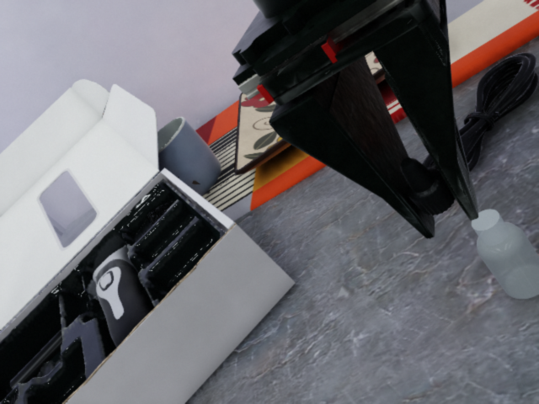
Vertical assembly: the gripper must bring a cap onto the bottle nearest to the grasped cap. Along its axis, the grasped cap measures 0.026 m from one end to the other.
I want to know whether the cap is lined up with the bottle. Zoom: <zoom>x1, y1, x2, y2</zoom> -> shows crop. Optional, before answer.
<zoom>349, 120, 539, 310</zoom>
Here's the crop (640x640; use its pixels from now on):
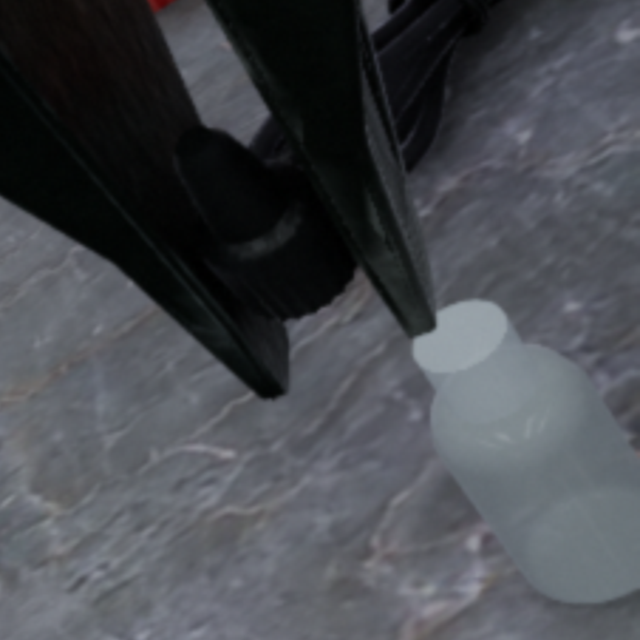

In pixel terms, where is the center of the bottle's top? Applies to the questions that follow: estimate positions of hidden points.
(458, 336)

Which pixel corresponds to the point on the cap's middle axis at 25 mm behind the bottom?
(195, 144)

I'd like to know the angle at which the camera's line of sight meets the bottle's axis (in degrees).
49°

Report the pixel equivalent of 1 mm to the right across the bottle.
8.6

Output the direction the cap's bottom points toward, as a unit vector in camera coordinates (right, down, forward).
[0.64, 0.52, 0.57]

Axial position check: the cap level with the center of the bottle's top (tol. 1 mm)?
no

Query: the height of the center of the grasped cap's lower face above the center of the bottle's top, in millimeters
23.4 mm

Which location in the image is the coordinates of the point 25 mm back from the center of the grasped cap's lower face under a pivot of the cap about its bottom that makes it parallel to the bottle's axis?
(192, 116)

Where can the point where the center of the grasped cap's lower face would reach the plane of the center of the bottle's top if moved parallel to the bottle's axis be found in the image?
(389, 392)

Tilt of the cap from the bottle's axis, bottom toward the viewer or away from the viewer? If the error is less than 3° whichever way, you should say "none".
away

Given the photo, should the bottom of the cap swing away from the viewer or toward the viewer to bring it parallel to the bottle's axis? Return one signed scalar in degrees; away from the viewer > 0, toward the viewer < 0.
-11

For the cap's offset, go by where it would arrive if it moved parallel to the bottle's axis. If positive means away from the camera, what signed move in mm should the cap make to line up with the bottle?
+2.4 mm

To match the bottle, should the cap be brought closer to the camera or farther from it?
Farther
